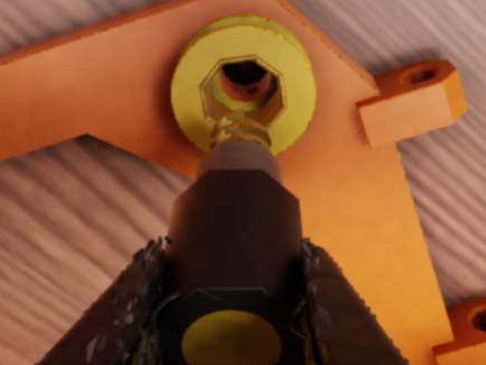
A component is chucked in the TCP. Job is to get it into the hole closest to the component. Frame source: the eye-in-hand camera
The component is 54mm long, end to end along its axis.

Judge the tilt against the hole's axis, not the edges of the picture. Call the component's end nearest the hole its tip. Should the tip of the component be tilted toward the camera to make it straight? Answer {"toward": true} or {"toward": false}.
{"toward": false}
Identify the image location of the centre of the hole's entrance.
(243, 97)
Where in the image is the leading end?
(241, 132)
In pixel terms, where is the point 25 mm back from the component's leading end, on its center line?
(237, 209)
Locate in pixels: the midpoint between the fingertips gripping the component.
(234, 280)
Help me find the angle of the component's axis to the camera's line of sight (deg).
31 degrees
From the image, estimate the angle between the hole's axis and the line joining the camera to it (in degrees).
21 degrees
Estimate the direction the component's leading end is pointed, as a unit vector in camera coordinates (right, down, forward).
[0.00, -0.41, 0.91]
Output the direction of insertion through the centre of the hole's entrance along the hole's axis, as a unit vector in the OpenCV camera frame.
[-0.01, -0.30, 0.95]
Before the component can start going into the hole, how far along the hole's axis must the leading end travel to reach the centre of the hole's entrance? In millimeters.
19.2 mm
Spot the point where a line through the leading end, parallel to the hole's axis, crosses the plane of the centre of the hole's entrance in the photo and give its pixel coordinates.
(242, 98)
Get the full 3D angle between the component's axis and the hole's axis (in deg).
7 degrees
